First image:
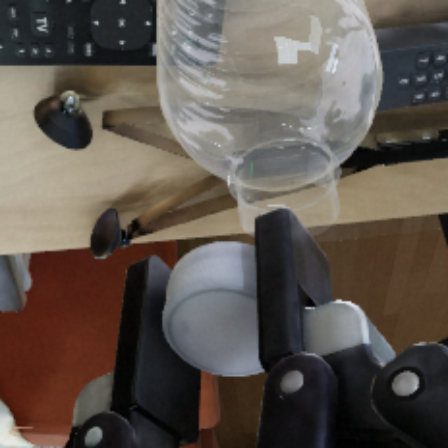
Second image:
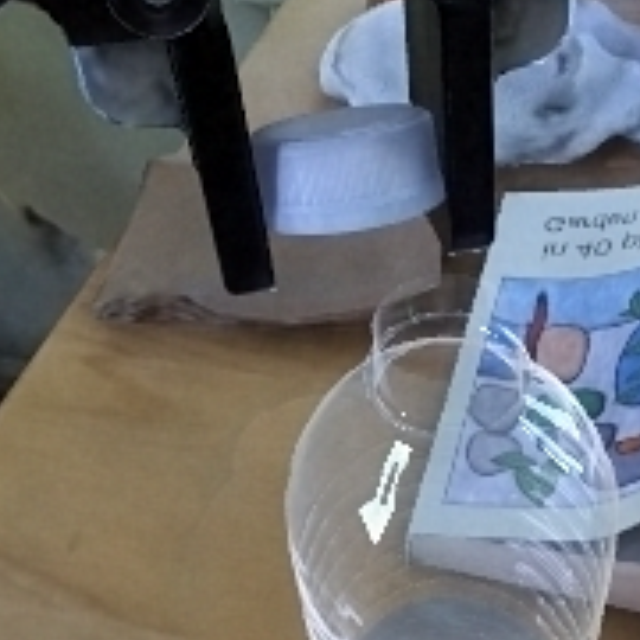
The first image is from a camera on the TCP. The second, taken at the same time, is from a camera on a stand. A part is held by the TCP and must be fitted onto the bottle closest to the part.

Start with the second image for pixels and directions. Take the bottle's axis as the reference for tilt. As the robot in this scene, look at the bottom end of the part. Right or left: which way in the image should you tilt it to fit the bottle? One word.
left
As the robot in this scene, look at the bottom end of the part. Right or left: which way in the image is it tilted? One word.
right
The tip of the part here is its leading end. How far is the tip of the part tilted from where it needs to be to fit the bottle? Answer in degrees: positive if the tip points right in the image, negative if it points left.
+4°
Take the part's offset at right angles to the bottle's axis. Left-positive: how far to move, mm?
-13.5 mm
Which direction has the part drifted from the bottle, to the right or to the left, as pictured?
It has drifted to the left.
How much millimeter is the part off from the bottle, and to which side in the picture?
13.5 mm to the left
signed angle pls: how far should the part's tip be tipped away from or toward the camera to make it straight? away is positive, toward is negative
+22°
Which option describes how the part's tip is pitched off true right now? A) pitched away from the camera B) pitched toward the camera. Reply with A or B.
B
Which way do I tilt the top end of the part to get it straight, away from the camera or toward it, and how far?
Toward the camera, 22 degrees
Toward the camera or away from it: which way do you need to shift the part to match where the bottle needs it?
Toward
